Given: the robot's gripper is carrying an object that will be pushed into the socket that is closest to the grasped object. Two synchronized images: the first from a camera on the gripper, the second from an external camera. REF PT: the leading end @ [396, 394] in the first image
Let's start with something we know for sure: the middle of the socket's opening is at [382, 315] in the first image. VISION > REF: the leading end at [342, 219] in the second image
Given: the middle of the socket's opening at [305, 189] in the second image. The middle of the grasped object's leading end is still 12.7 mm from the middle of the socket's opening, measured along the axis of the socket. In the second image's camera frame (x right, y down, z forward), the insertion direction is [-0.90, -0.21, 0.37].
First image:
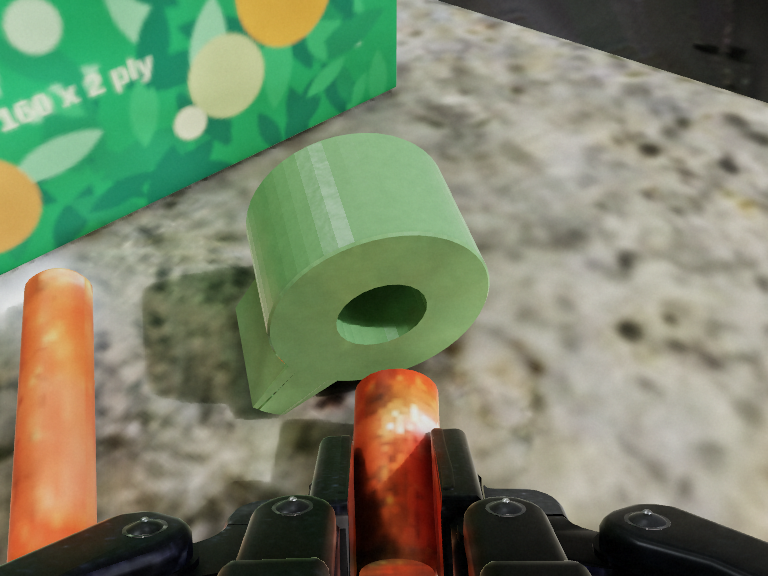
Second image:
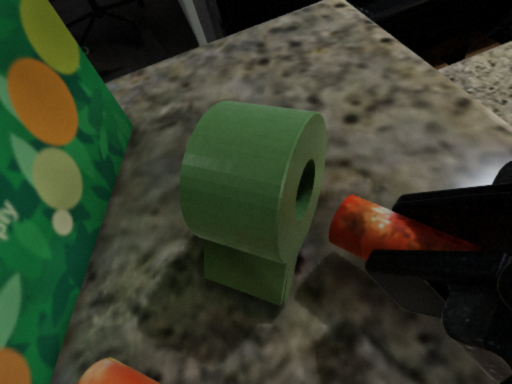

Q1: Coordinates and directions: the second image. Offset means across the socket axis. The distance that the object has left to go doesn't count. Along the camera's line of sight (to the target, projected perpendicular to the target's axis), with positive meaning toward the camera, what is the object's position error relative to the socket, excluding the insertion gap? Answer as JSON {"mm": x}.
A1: {"mm": -11.0}
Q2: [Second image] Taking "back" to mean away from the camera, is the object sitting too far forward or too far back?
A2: too far back
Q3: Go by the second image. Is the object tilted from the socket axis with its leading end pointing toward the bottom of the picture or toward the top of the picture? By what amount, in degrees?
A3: up, 10°
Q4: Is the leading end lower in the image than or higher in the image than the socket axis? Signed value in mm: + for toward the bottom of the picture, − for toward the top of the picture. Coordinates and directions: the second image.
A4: +7.0
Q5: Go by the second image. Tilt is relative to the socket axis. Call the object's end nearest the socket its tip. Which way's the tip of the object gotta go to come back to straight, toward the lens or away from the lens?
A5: Toward
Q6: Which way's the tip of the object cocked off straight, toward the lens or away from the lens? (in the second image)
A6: Away
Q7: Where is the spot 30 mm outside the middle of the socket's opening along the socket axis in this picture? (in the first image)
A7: [422, 433]
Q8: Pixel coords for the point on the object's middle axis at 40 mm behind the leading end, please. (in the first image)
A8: [397, 570]
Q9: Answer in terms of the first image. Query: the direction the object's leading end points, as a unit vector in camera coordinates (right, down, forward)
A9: [0.01, -0.71, 0.71]
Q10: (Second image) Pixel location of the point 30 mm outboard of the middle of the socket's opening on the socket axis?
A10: [401, 210]
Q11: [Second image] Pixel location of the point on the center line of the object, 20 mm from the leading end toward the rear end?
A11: [399, 245]
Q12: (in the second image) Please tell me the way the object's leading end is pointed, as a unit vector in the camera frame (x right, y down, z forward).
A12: [-0.74, -0.36, 0.56]
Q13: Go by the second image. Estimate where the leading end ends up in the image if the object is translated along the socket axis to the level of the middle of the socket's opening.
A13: [308, 210]
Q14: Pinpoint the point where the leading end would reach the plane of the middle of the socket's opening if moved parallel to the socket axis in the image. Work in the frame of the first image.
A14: [381, 349]
